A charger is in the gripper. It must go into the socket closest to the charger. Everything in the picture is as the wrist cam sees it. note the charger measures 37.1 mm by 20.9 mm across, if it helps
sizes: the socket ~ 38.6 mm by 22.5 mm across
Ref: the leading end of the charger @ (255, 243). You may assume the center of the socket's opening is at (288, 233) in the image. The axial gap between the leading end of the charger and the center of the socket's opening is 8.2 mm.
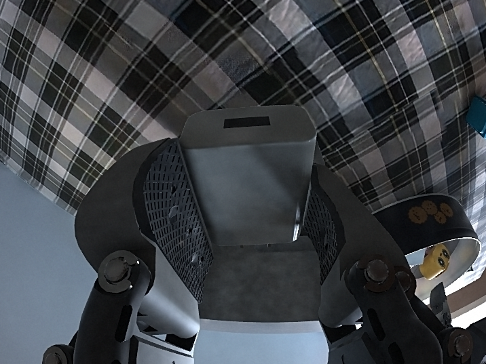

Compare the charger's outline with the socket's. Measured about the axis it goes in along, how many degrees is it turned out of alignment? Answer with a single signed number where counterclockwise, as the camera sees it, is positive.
+4 degrees

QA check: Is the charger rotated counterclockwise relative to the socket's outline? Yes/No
Yes

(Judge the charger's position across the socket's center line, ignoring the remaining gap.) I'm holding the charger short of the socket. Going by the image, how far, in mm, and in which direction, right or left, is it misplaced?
16.5 mm, left

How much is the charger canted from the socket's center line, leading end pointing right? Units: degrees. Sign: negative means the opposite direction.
-1

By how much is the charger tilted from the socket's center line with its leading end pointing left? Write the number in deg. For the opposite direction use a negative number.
1

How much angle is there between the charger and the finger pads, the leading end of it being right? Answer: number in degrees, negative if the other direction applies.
0

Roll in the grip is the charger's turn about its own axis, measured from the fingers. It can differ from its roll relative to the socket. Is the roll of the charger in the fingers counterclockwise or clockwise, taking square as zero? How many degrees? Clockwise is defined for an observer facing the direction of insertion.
0°

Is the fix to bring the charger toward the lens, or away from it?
Away from the lens, 11.9 mm.

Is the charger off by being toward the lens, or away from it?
Toward the lens, 11.9 mm.

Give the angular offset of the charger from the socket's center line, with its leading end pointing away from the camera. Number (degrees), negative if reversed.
2

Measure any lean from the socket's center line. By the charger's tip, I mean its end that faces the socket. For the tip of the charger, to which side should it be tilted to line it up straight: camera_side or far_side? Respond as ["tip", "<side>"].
["tip", "camera_side"]

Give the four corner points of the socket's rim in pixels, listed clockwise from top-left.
(253, 217), (321, 216), (327, 249), (251, 252)

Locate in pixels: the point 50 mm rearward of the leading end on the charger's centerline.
(249, 160)

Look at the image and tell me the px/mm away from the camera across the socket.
1.5

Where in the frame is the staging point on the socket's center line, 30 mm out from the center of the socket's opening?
(292, 193)

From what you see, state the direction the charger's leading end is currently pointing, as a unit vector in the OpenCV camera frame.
[0.10, 0.71, 0.69]

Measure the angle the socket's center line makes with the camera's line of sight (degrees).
36°

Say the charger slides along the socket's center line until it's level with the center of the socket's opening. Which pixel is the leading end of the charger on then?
(256, 252)

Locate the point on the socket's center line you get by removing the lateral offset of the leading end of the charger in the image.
(289, 224)
